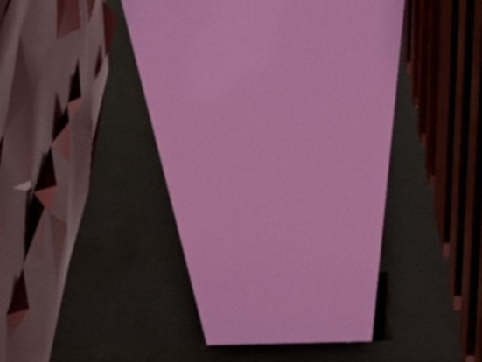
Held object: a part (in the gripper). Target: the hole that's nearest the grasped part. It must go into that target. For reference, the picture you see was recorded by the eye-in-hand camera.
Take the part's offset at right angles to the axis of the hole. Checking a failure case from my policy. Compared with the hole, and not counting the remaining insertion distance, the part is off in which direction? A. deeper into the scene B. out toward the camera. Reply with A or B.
B

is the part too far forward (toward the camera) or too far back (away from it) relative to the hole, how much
too far forward, 4 mm

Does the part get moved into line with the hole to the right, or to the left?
right

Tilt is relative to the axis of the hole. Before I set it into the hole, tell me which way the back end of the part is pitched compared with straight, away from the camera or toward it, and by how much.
Toward the camera by 5.3°
